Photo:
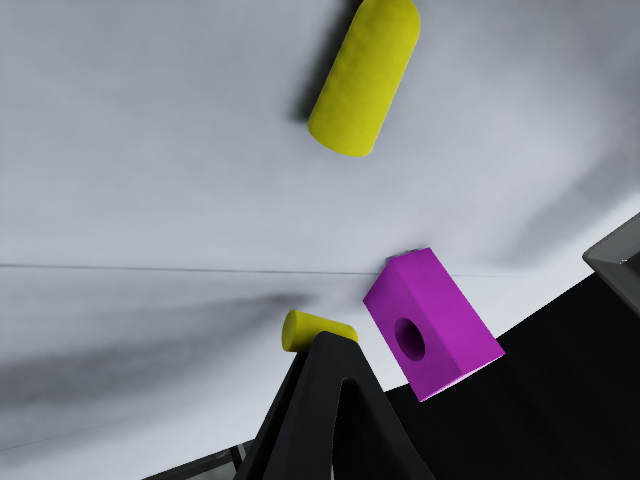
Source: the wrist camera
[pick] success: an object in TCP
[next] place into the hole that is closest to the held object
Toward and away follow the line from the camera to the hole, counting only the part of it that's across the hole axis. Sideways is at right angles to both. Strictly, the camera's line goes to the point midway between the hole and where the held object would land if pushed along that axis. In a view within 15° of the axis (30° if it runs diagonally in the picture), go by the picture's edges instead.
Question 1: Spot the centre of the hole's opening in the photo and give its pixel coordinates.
(409, 339)
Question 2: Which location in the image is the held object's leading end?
(356, 342)
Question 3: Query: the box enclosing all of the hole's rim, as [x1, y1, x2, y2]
[394, 317, 425, 361]
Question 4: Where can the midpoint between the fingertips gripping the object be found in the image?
(328, 343)
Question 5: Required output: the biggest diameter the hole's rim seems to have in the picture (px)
48
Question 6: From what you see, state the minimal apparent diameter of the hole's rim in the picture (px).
25
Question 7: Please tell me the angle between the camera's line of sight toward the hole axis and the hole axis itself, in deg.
57
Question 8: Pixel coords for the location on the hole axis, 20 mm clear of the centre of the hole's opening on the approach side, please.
(363, 358)
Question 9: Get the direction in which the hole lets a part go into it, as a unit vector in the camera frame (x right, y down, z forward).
[0.87, -0.21, 0.44]
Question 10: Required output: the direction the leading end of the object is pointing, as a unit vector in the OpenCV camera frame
[0.90, 0.25, 0.36]
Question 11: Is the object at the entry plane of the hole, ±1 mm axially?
no
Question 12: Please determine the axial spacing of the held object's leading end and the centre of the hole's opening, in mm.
21.2
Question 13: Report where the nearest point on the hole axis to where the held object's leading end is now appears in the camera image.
(360, 360)
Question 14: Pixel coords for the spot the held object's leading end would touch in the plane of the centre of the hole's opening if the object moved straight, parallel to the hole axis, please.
(405, 322)
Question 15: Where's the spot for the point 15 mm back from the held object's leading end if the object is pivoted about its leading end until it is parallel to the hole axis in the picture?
(317, 357)
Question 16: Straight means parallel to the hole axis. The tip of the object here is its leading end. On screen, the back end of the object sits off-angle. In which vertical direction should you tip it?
Down
